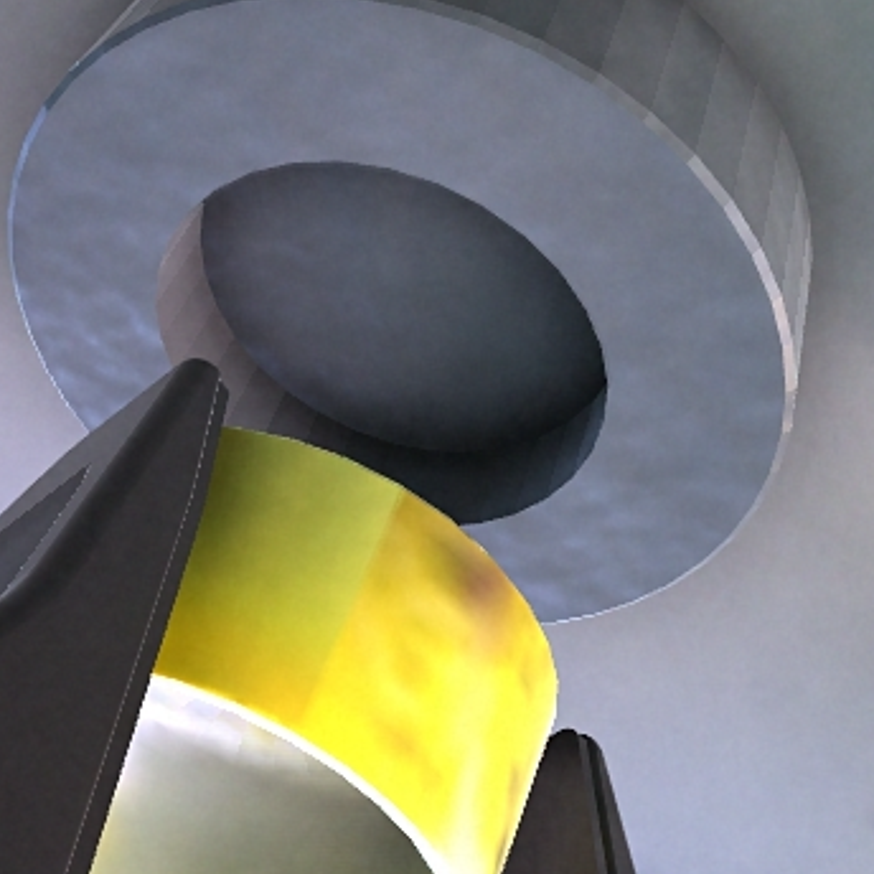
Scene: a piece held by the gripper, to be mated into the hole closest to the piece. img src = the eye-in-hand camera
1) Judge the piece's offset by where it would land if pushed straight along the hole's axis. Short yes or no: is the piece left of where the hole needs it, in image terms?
No
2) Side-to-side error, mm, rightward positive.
2 mm
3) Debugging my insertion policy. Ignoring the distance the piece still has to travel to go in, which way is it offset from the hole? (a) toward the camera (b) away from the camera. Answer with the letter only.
a
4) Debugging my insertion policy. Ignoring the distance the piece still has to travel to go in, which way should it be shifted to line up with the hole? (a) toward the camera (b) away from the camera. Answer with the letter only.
b
